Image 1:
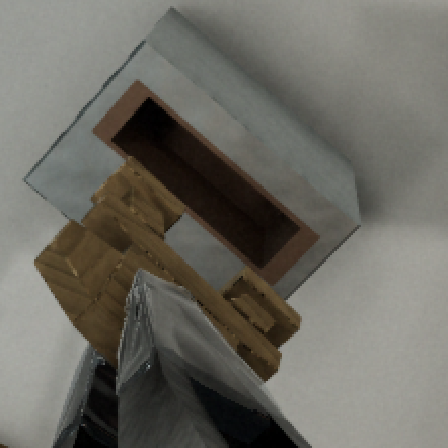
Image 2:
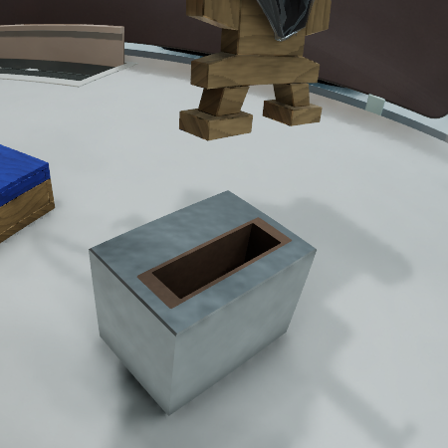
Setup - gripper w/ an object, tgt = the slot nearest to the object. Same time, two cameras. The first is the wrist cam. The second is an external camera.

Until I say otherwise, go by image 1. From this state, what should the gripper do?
Swing the object's rear end 4.8° right and 3.3° closer to the camera, pivoting on its leading end. Move the object 3 mm left and 5 mm farther from the camera. Then slide it straight in.

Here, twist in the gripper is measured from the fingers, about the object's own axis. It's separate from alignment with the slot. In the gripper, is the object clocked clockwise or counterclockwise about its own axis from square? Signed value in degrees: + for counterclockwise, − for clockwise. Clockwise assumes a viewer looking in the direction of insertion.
-1.3

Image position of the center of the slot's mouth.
(205, 183)

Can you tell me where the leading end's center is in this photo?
(198, 253)

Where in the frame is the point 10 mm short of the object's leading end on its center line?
(187, 276)

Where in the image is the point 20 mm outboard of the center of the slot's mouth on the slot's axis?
(196, 213)

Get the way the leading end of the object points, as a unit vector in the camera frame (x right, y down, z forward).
[0.24, -0.23, 0.94]

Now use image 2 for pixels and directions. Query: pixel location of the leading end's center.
(257, 124)

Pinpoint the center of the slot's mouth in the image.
(221, 256)

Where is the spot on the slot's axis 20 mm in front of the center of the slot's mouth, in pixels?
(228, 209)

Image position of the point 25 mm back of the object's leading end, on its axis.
(265, 35)

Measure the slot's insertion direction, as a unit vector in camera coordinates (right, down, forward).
[-0.03, 0.67, 0.74]

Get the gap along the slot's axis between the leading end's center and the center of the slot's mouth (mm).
52 mm

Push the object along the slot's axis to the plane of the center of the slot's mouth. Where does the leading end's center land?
(232, 265)

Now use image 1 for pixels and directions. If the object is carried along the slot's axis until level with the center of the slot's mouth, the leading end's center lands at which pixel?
(220, 168)
